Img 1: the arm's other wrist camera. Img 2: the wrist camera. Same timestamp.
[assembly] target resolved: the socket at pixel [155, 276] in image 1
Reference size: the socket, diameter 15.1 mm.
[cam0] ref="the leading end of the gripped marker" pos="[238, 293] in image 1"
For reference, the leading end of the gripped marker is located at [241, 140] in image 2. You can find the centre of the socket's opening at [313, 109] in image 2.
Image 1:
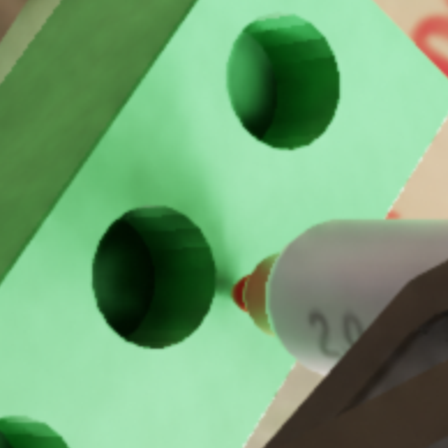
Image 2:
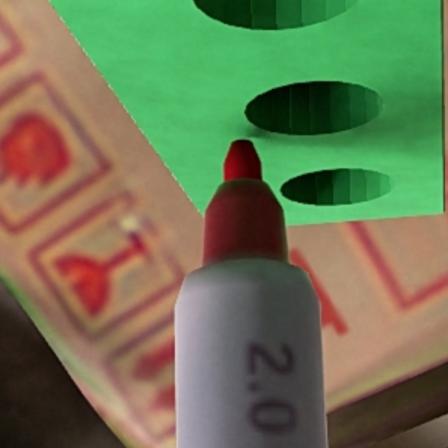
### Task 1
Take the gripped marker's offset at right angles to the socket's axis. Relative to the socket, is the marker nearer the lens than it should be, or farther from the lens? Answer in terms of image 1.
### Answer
Farther

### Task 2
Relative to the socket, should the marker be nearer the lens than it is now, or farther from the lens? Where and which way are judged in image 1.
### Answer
Nearer

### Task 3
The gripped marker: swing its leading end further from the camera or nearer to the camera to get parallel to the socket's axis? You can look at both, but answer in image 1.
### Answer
Nearer

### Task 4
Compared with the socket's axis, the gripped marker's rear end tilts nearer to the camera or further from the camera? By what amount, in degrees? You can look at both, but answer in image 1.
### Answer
Nearer, 3.0°
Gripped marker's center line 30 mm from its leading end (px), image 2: [250, 394]
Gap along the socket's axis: 0.9 mm
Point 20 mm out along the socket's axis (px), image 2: [320, 286]
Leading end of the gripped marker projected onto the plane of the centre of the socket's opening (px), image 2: [241, 132]
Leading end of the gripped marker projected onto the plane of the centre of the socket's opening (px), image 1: [233, 293]
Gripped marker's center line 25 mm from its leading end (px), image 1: [367, 299]

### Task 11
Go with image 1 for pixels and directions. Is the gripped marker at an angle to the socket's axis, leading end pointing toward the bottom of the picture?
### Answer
No

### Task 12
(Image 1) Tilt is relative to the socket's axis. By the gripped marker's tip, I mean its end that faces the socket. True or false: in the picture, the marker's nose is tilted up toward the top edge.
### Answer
True
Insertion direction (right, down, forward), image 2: [-0.01, -0.98, 0.21]

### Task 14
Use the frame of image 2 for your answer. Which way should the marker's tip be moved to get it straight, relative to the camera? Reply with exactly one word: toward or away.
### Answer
toward
